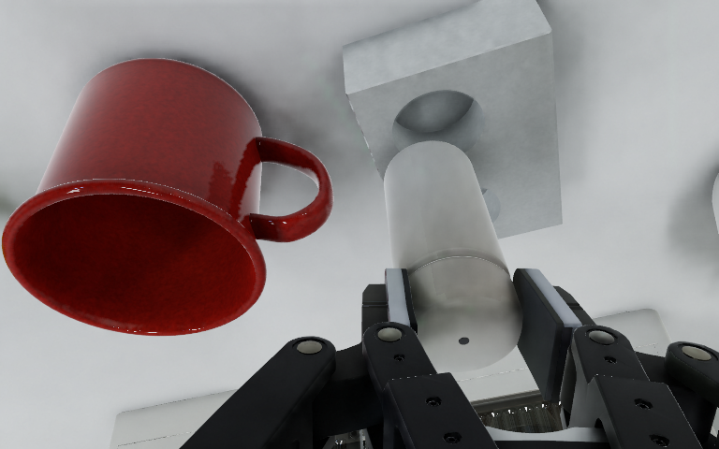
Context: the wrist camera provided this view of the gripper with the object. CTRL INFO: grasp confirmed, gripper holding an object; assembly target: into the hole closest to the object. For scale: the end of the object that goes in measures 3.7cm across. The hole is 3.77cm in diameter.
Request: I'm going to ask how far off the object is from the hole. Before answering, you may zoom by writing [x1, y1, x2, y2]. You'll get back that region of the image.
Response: [210, 9, 650, 449]
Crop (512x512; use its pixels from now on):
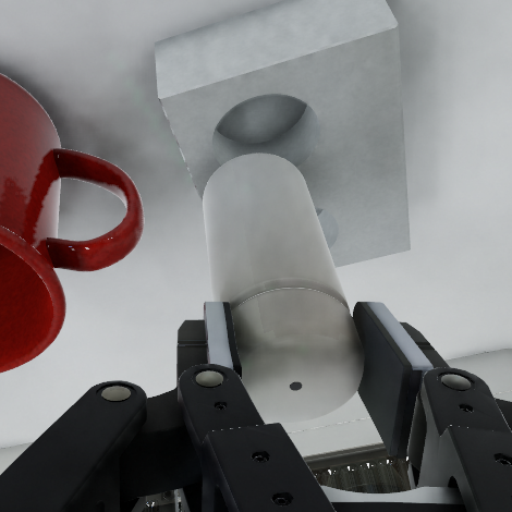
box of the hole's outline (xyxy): [212, 94, 320, 178]
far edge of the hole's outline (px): (273, 177)

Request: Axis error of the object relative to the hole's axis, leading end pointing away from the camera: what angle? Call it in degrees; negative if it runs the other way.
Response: 11
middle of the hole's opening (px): (265, 139)
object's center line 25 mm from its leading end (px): (263, 237)
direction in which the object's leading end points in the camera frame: [-0.02, -0.62, 0.78]
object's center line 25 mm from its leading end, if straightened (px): (264, 248)

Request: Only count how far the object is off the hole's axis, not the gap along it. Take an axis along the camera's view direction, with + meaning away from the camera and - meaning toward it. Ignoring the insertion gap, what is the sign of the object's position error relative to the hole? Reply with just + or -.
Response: +

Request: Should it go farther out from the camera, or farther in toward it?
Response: Farther in toward the camera, 14.3 mm.
